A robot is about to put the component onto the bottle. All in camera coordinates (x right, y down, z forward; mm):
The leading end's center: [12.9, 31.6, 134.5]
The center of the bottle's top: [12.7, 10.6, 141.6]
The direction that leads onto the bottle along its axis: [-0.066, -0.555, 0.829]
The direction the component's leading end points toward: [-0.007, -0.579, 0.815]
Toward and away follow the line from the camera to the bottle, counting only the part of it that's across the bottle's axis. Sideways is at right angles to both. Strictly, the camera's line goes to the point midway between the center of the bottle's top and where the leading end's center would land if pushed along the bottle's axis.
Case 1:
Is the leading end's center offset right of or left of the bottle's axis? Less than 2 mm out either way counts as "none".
Left

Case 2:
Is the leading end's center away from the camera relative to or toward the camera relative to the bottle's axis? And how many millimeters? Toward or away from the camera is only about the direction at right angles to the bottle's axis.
13.0 mm away

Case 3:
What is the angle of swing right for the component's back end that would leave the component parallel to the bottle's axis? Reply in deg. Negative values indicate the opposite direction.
4

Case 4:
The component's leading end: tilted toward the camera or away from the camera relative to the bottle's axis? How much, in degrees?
1° toward
